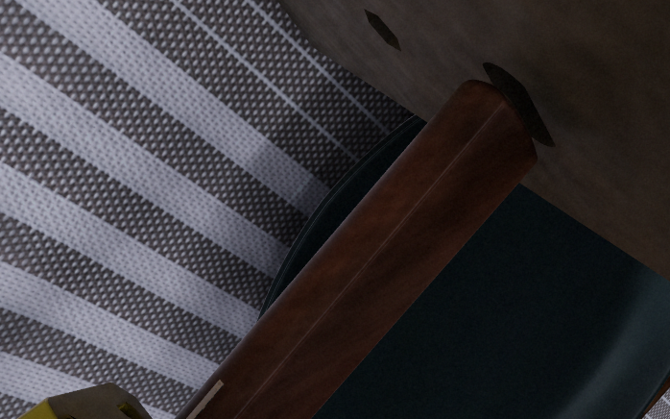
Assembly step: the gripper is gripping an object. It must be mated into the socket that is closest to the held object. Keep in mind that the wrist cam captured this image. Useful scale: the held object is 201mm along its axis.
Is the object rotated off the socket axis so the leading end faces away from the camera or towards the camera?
Away

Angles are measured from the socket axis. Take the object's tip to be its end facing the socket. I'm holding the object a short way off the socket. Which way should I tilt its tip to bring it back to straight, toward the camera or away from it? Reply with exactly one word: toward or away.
toward

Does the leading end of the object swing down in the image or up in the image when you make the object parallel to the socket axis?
Down

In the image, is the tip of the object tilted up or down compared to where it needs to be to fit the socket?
up

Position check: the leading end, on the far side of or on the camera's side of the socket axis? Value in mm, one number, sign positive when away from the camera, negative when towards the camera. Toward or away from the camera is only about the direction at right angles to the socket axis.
-8

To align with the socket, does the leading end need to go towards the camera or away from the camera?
Away
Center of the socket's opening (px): [519, 105]
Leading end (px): [510, 111]
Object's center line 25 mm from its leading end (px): [399, 239]
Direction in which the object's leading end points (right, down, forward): [0.64, -0.76, 0.11]
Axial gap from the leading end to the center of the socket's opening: 4 mm
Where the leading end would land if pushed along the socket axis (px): [528, 92]
